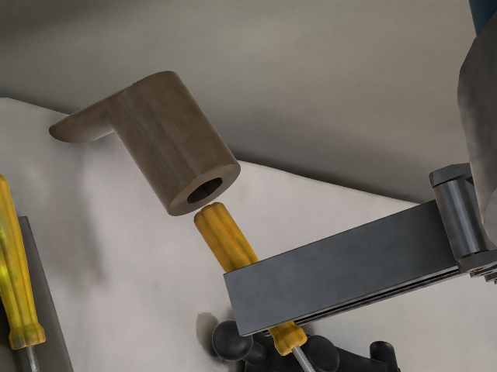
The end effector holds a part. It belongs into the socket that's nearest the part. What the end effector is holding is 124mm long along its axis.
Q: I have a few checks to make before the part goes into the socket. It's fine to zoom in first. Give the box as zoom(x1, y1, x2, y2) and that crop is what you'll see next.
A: zoom(120, 160, 270, 310)
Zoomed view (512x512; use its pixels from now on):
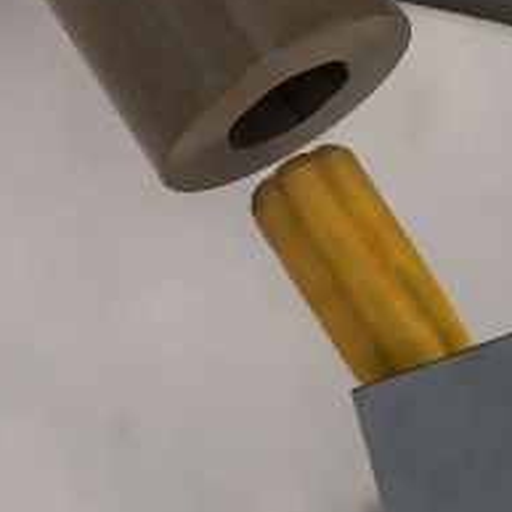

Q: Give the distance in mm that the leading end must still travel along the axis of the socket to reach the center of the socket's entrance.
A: 6 mm

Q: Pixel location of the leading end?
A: (292, 169)

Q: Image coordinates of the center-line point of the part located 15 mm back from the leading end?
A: (368, 287)

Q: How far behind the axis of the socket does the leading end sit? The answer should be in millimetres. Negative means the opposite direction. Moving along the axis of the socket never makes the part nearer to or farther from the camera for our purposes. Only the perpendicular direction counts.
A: 1

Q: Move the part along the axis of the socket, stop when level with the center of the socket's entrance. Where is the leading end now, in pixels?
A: (262, 125)

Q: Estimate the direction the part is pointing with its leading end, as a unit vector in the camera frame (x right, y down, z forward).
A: [-0.53, -0.80, 0.29]

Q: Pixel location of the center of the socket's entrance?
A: (288, 105)

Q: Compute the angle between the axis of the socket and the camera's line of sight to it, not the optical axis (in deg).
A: 72 degrees
